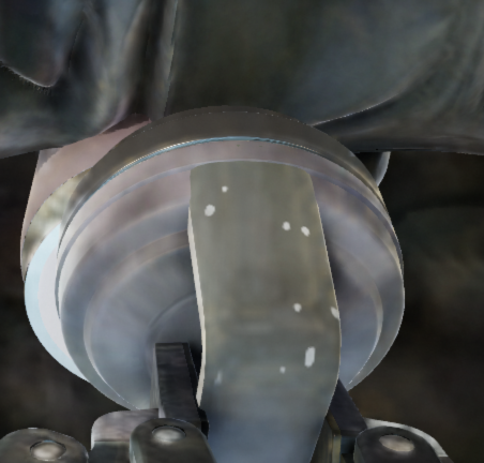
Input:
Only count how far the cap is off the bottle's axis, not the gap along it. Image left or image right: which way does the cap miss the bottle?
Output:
Image right

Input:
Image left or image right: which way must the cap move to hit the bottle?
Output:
Image left

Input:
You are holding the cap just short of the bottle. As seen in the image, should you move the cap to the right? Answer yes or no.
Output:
No

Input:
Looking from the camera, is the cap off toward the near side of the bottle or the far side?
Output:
Near side

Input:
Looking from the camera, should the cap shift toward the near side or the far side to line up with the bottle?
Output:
Far side

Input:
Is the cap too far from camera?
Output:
No

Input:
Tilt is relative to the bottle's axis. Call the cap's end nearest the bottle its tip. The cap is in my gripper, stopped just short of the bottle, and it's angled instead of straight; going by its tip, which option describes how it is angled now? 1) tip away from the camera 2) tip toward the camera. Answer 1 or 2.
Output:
2

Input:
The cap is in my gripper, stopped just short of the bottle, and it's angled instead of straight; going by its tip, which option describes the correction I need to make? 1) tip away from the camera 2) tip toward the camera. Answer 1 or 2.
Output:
1

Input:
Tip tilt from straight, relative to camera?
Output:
4° toward the camera.

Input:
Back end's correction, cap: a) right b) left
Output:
b
